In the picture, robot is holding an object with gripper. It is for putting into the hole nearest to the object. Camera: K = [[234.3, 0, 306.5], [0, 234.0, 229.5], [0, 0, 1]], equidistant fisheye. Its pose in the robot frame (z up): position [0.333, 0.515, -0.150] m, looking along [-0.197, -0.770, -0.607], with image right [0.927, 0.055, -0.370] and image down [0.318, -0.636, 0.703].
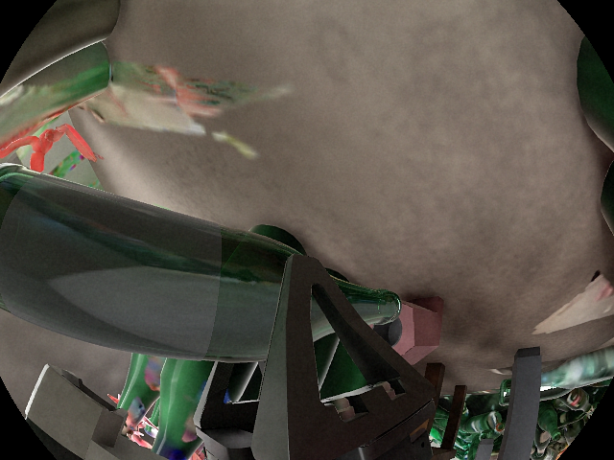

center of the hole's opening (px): [386, 330]
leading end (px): [389, 306]
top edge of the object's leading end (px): [391, 291]
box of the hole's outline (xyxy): [372, 313, 400, 348]
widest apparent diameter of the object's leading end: 31 px
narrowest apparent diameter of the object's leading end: 25 px
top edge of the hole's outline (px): [390, 313]
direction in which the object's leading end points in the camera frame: [0.80, 0.24, 0.55]
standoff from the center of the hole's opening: 4 mm
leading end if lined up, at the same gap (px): [383, 330]
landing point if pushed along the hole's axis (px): [391, 307]
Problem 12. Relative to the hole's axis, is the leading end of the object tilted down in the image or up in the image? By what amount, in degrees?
up, 7.4°
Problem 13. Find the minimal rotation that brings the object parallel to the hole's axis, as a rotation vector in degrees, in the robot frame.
[-4, -7, 2]
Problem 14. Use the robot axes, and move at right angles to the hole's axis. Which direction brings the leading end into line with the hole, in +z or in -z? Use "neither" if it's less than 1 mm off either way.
+z
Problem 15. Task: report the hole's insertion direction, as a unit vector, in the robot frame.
[0.78, -0.53, -0.33]
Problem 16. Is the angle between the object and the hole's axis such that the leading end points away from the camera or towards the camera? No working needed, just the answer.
away
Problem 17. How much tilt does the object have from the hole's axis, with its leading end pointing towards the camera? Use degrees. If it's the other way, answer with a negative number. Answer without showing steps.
-4.3
